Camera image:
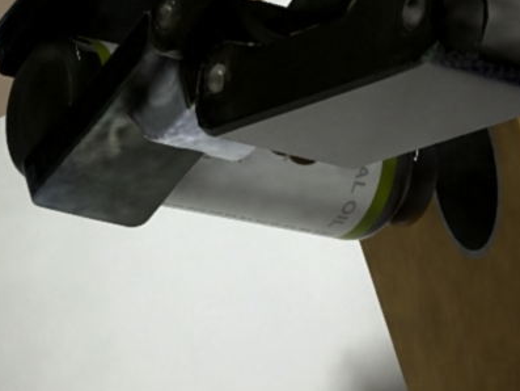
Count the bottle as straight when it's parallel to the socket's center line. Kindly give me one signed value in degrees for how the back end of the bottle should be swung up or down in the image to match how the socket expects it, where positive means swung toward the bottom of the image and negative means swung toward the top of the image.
+16°

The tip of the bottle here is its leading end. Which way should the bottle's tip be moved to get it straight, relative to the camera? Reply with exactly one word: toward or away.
toward

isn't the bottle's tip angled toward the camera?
no

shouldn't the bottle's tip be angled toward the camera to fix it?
yes
